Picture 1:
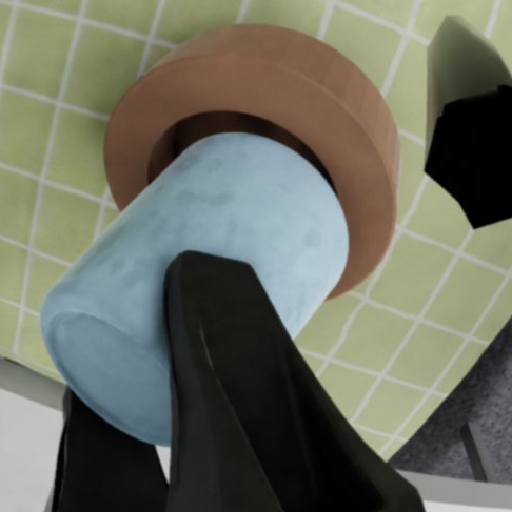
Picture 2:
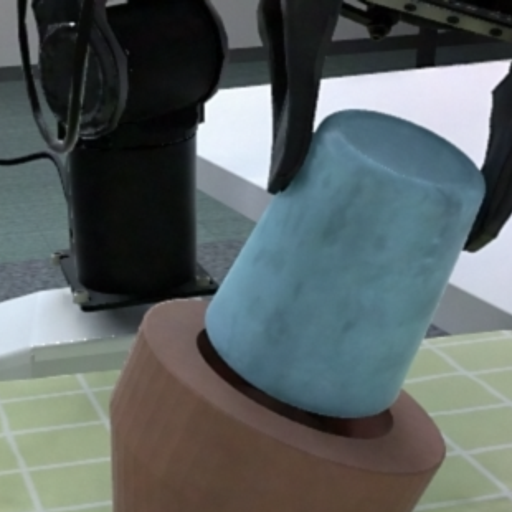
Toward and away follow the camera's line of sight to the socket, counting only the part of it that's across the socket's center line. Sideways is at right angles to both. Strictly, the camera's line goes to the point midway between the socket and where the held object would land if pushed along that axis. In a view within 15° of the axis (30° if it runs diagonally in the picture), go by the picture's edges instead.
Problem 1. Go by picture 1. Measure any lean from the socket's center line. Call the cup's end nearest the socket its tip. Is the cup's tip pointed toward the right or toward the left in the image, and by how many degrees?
Toward the right, 10.3°
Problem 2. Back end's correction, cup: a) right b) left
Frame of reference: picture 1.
a
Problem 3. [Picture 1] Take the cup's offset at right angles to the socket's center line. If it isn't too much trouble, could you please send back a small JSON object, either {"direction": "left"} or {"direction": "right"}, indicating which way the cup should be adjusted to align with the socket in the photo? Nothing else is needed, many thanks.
{"direction": "left"}
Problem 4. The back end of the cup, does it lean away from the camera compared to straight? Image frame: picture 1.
No
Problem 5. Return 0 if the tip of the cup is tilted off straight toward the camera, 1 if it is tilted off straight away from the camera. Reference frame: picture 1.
1
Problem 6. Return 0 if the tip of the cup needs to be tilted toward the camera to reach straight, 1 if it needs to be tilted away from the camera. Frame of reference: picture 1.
0
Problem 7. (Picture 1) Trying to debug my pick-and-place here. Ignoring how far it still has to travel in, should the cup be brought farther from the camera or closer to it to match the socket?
Closer
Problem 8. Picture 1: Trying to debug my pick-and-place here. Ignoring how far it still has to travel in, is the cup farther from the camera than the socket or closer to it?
Farther
